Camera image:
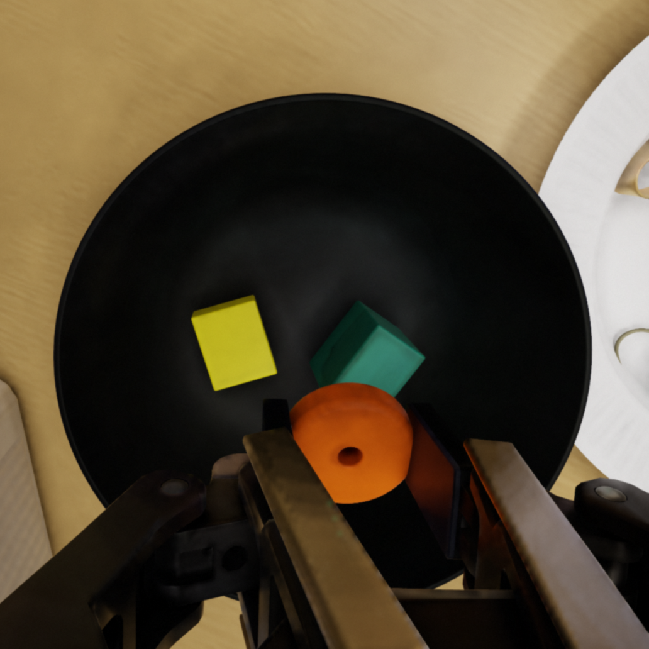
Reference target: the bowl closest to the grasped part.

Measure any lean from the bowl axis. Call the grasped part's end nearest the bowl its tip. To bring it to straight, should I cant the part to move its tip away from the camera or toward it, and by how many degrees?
Tip away from the camera, 16°

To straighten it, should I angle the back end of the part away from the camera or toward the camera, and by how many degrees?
Toward the camera, 16 degrees

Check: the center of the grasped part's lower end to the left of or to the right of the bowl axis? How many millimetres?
Right, 1.0 mm

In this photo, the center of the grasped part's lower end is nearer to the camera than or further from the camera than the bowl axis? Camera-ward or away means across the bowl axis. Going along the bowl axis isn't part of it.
Further

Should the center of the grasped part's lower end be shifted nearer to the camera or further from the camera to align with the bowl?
Nearer

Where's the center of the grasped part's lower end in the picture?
(344, 431)

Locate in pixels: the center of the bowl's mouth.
(320, 368)

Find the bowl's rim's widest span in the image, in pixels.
526 px

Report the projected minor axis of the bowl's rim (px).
505 px

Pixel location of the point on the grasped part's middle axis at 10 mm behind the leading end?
(350, 457)

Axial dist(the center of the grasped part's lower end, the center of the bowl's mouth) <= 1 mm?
No

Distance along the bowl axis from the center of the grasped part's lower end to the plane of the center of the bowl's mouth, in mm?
20.7 mm

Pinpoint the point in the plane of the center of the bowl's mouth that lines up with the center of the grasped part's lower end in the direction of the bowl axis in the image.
(335, 403)
